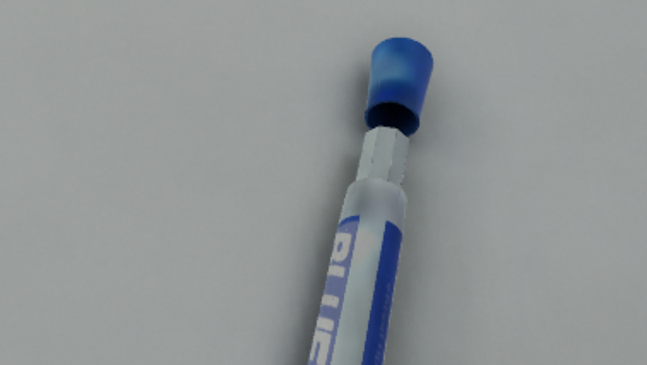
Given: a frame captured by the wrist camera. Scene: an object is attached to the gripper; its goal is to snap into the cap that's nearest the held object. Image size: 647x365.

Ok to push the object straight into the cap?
Yes. It's lined up and straight, so guide it straight in.
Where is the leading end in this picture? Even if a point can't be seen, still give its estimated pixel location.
[386, 141]
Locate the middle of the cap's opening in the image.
[392, 120]
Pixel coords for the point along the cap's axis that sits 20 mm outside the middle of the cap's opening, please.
[382, 176]
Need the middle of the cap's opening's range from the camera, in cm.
20.0 cm
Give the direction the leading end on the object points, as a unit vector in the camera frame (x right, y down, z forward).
[0.16, -0.86, 0.49]
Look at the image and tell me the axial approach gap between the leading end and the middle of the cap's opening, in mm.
8 mm
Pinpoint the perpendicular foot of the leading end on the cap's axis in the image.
[388, 141]
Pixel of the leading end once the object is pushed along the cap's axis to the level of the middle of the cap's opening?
[390, 120]
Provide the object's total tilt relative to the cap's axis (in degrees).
1°
